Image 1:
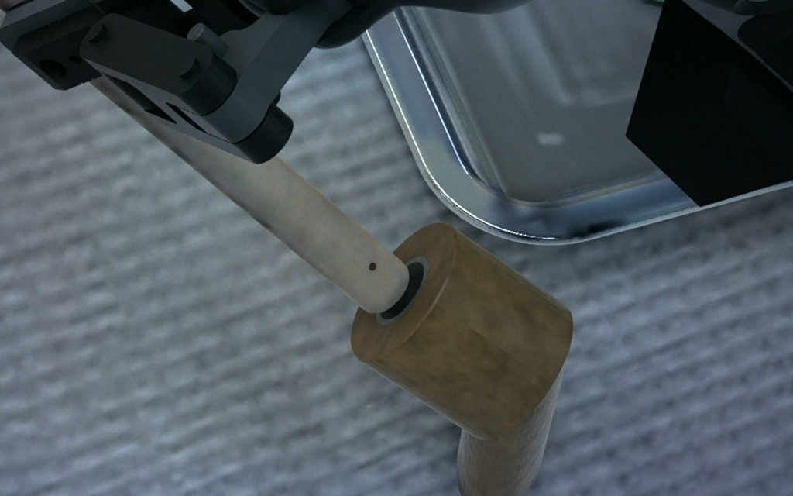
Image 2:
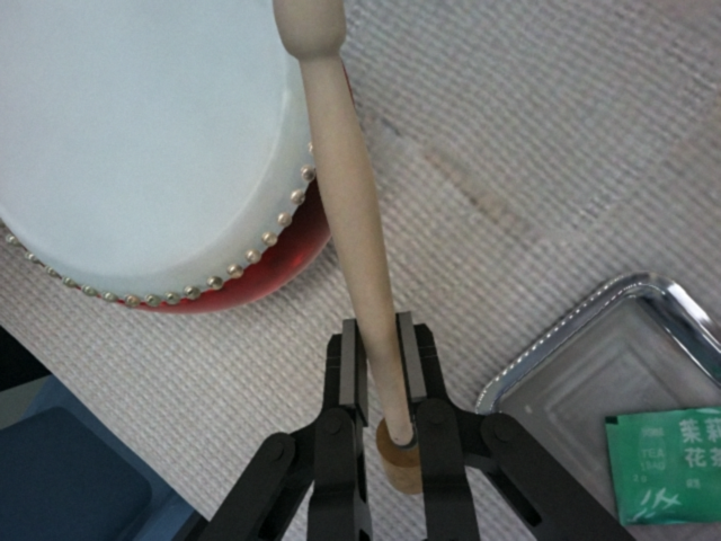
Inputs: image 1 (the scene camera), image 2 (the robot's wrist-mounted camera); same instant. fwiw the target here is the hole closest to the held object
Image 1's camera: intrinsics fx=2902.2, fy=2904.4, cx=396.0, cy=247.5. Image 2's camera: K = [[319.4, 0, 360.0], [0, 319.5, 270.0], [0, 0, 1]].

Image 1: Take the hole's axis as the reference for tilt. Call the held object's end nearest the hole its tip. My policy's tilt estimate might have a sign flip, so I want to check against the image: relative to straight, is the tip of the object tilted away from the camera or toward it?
The tip is tilted away from the camera.
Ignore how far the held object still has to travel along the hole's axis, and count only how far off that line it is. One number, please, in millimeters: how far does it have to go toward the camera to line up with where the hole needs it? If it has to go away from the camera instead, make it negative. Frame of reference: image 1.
-1.7 mm
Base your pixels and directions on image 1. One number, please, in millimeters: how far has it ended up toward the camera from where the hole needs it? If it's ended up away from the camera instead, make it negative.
+1.7 mm
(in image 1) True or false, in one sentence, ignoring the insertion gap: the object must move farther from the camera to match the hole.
True, it must move farther from the camera.
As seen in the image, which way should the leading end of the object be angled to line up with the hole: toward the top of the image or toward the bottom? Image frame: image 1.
top
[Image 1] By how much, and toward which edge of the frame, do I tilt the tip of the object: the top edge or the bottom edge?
5° toward the top edge
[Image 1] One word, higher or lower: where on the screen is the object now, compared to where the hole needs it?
lower
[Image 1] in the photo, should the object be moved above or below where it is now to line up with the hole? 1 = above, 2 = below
1
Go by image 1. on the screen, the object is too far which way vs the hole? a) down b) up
a
